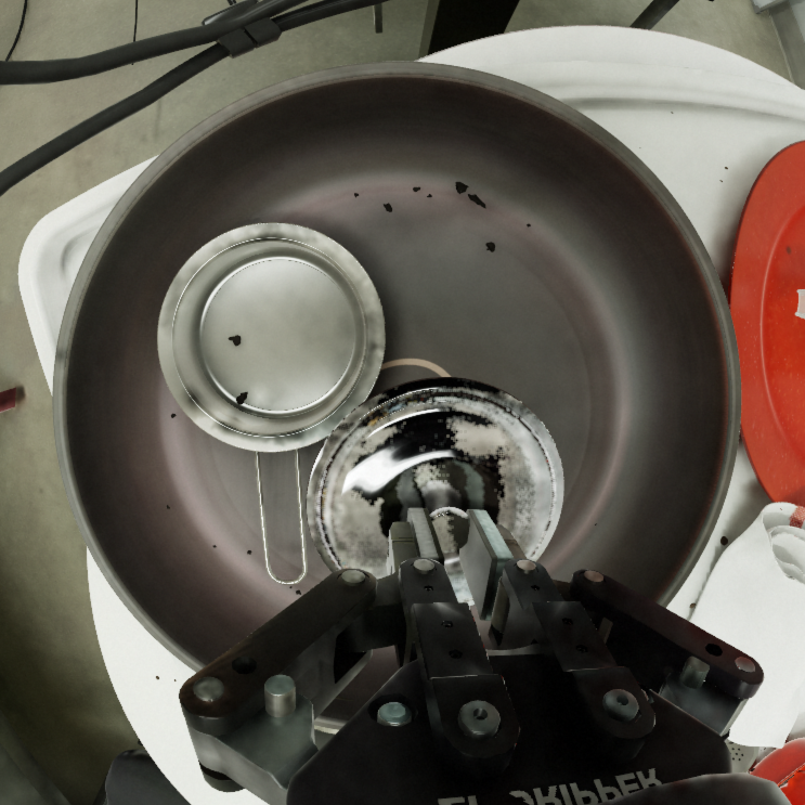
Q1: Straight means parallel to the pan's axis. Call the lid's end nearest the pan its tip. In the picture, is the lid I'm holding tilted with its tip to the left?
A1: Yes
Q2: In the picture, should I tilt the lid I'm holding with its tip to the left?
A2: No
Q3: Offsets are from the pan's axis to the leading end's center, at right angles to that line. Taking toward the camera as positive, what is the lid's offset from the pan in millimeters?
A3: -18.9 mm
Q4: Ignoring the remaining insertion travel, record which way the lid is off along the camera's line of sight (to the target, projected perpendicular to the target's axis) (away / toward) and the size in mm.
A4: Away, 18.9 mm
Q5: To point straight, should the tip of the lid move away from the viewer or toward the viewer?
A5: away
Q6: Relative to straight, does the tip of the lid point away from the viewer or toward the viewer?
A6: toward
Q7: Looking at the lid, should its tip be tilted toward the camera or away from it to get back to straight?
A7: away
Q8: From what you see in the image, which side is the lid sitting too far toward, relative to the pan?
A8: The right
